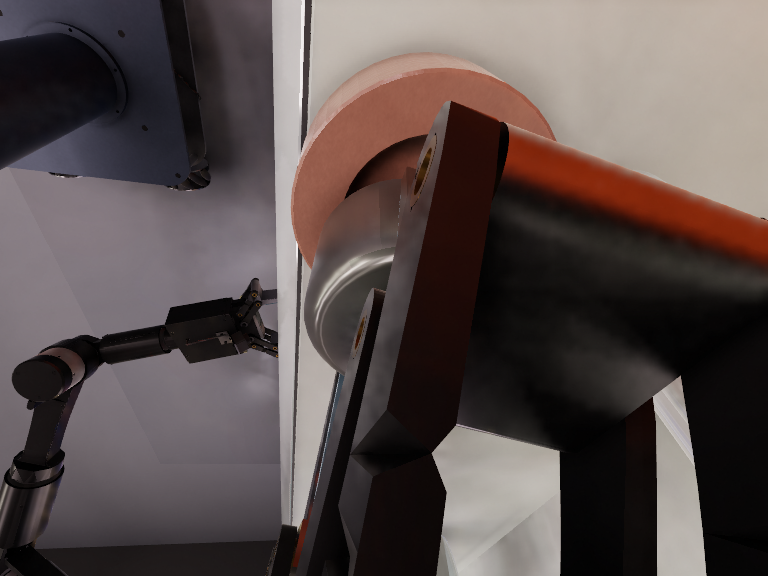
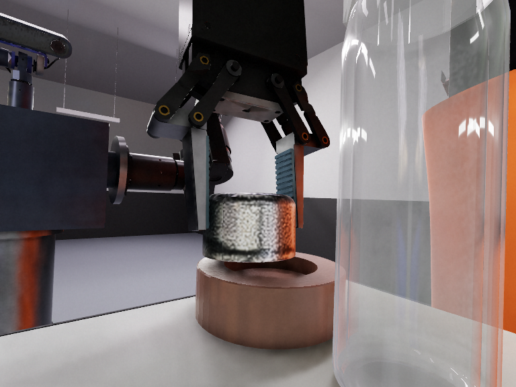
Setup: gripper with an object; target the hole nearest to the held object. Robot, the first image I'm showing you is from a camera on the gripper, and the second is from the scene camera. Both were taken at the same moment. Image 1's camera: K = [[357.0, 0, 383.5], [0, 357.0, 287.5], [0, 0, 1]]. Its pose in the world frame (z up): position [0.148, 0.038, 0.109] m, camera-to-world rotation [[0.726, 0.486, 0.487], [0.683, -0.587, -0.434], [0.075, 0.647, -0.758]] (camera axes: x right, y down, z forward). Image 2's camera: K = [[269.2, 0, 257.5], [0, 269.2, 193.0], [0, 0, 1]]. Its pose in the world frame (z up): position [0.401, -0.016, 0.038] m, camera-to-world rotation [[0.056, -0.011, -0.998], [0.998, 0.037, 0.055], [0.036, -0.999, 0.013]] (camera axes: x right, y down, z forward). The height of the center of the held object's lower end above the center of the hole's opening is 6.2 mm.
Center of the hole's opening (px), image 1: [427, 222]
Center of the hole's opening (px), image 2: [270, 263]
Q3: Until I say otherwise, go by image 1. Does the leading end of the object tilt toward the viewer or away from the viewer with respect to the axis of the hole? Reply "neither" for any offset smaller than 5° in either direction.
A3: neither
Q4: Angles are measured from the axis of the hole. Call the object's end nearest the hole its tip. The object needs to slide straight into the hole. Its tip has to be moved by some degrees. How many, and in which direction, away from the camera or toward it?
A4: 2 degrees, toward the camera.
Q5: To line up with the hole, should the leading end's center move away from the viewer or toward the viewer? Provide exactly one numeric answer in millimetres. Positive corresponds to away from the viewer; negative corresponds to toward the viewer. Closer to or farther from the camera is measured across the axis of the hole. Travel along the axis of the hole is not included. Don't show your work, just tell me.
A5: -8
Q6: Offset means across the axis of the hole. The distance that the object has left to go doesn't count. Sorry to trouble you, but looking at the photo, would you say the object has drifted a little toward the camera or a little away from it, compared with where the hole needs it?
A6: away
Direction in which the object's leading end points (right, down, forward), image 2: [-0.01, 1.00, -0.07]
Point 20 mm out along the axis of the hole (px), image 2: [271, 234]
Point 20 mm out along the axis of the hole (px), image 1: [437, 253]
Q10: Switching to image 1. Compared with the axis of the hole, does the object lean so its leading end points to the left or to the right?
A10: Right
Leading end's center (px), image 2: [249, 254]
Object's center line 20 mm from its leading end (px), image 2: [249, 225]
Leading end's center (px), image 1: [401, 258]
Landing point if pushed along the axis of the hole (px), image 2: [248, 263]
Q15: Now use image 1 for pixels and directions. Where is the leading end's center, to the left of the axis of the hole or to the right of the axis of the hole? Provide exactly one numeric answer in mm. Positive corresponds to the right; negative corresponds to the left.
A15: -13
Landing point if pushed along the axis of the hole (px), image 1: [399, 249]
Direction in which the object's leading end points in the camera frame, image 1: [-0.02, -0.63, 0.78]
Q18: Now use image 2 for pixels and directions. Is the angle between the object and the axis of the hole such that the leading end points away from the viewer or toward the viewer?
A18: Toward
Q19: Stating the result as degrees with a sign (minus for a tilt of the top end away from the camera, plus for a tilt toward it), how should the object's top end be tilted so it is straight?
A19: +3°
